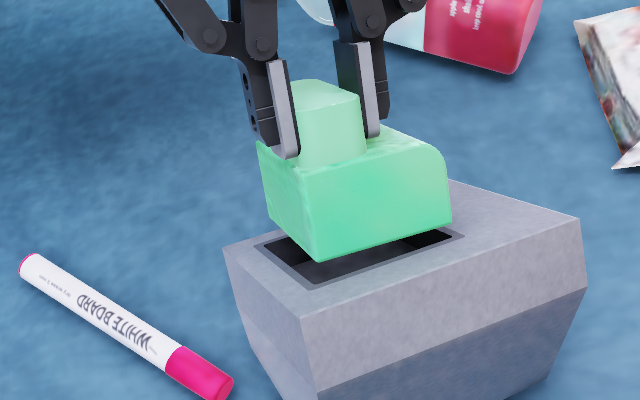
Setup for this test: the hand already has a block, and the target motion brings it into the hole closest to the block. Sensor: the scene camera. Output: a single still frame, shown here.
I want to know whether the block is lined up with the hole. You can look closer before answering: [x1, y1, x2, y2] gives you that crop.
[130, 0, 520, 390]
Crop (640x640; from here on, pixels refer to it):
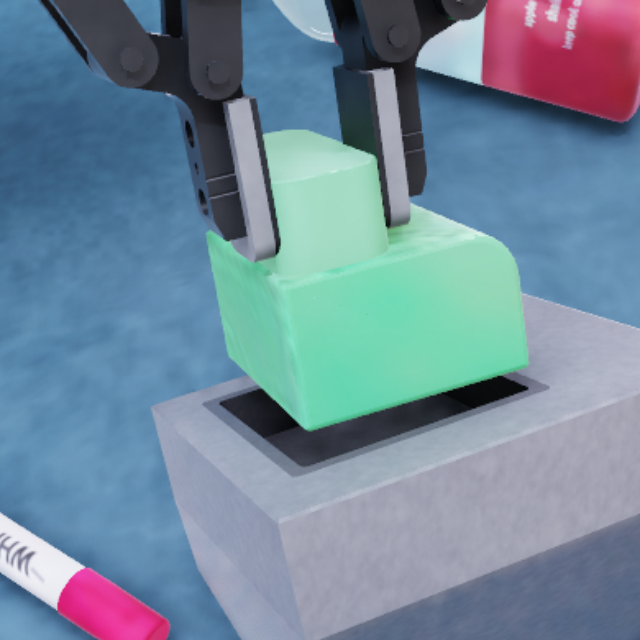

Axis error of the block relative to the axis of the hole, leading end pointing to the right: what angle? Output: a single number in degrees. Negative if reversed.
-3

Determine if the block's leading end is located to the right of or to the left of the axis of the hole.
right

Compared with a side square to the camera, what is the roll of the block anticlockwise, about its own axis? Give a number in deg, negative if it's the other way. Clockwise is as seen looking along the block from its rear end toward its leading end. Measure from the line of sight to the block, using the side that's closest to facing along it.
20

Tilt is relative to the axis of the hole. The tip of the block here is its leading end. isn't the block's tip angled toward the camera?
no

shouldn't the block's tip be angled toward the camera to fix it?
yes

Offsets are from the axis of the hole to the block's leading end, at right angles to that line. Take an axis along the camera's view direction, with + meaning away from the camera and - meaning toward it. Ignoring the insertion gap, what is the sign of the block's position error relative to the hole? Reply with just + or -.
-

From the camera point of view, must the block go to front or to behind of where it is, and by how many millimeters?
To behind, 2.6 mm
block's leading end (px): [370, 362]
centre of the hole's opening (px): [364, 396]
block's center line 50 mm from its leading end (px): [342, 177]
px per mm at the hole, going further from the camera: 1.2
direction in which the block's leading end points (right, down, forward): [0.15, 0.93, 0.32]

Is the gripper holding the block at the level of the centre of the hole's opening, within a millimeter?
no
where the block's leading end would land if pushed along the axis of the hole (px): [377, 396]
